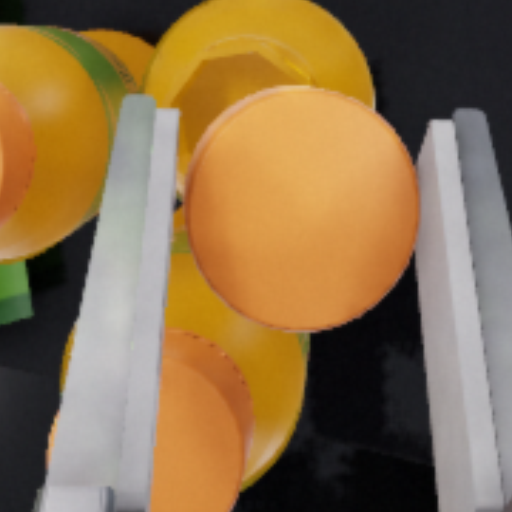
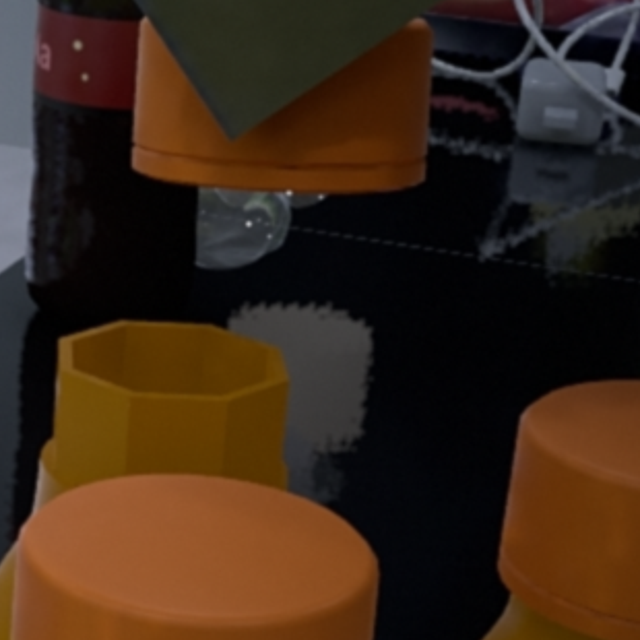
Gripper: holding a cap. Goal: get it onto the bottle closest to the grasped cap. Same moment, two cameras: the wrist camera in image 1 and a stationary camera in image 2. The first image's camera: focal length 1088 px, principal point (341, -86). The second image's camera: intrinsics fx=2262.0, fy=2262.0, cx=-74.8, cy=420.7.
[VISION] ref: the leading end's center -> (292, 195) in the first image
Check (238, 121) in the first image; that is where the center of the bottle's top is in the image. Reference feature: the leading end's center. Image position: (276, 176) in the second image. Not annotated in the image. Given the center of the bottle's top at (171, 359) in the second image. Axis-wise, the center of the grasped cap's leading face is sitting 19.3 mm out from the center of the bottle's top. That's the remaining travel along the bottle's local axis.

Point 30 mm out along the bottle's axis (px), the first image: (218, 137)

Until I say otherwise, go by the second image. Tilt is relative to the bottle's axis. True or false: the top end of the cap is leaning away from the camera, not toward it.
True

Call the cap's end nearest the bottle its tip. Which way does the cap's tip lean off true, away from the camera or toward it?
Toward
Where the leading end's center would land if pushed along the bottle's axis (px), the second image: (261, 338)
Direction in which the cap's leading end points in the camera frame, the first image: [-0.14, 0.15, 0.98]

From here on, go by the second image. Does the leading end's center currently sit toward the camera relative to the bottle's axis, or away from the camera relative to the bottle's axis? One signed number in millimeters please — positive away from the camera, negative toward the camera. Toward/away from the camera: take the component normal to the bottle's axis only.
+9.5

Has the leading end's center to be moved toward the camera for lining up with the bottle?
Yes
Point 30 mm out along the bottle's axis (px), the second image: (192, 95)
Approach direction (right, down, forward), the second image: [-0.03, 0.93, 0.37]

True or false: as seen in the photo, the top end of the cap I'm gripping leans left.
True

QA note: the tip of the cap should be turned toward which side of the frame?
Left
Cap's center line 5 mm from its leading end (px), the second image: (279, 131)
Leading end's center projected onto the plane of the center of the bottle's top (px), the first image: (297, 178)
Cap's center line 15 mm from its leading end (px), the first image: (303, 206)

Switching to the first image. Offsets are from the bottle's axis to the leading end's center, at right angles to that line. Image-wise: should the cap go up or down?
Up

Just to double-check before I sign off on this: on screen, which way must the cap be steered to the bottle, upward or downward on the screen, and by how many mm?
Upward, 9.4 mm
